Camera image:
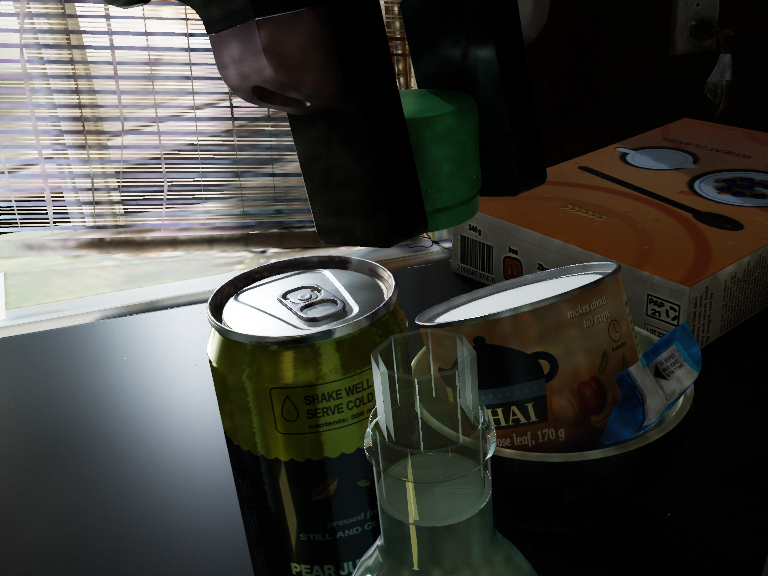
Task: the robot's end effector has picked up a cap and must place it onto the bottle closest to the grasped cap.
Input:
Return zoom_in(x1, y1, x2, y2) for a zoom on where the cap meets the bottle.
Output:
zoom_in(200, 80, 650, 530)
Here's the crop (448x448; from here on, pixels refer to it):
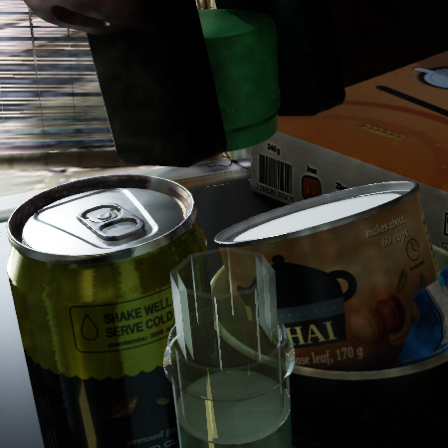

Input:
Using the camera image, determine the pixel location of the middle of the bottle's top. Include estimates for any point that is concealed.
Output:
(221, 271)

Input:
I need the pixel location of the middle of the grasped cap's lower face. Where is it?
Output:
(211, 129)

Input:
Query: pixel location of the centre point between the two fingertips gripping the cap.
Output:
(234, 134)

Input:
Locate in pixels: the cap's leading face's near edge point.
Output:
(213, 154)

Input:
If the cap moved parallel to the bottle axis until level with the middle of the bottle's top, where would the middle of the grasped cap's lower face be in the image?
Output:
(222, 256)

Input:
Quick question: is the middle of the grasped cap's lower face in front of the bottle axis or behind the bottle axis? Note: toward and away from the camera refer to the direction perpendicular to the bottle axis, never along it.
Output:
behind

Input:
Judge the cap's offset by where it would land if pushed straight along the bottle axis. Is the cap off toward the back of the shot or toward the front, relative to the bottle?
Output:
Toward the back

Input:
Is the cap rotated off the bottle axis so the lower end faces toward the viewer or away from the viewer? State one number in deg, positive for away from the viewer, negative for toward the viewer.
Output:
+1

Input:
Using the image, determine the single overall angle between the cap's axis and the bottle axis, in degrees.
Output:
1 degree
